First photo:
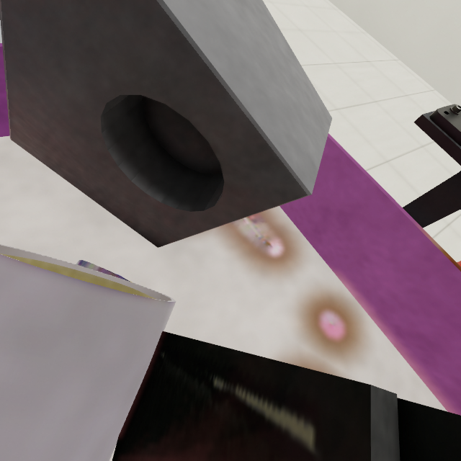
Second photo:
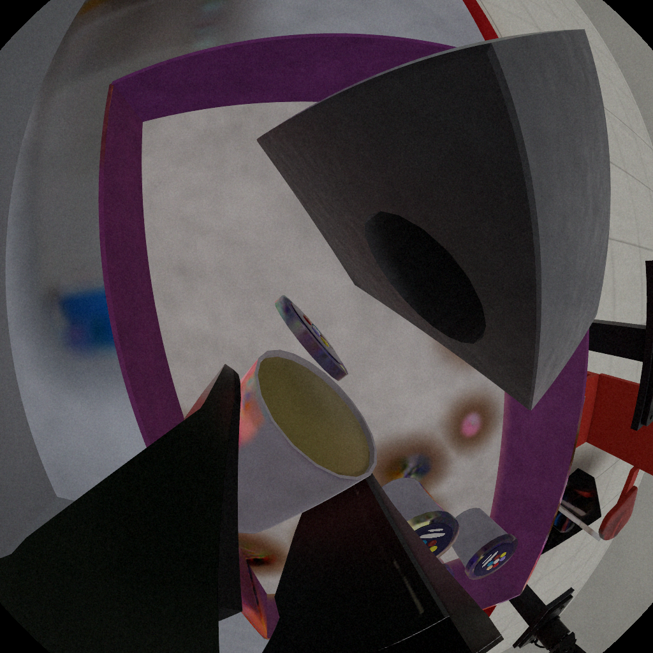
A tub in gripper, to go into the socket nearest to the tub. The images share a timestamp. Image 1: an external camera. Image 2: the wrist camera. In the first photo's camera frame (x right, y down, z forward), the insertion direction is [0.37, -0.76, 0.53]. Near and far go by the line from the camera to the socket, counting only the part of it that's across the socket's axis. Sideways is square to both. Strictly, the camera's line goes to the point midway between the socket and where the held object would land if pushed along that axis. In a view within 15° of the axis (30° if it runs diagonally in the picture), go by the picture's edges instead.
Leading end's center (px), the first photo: (90, 273)
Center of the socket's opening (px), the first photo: (162, 165)
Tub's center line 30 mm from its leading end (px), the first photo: (24, 410)
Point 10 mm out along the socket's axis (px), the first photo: (147, 182)
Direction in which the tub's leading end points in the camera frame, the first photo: [0.30, -0.91, 0.27]
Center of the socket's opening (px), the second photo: (420, 281)
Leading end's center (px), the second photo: (321, 409)
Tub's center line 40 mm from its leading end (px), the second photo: (242, 475)
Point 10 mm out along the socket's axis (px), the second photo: (397, 302)
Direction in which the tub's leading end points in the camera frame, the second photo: [0.67, -0.69, -0.25]
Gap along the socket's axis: 46.0 mm
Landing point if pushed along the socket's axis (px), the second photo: (443, 299)
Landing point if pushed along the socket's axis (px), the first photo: (180, 161)
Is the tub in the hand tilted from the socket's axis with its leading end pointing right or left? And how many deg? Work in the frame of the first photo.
Left, 13 deg
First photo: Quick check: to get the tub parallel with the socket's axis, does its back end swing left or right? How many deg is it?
Left, 13 deg
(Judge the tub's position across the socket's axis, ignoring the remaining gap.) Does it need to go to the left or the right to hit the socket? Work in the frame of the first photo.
left
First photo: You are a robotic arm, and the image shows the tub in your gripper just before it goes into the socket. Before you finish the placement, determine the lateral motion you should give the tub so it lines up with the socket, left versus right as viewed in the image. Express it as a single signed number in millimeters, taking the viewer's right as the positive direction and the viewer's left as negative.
-3.8 mm
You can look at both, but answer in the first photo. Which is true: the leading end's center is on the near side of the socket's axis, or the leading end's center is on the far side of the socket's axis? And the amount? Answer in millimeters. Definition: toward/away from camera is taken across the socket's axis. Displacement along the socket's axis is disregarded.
Near side, 8.7 mm
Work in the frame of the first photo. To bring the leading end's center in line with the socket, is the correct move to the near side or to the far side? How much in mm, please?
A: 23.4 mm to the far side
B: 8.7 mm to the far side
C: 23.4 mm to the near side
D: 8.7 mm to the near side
B
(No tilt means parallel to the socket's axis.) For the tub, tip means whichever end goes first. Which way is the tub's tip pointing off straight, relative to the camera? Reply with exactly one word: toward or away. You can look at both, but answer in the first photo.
toward
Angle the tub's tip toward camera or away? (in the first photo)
away
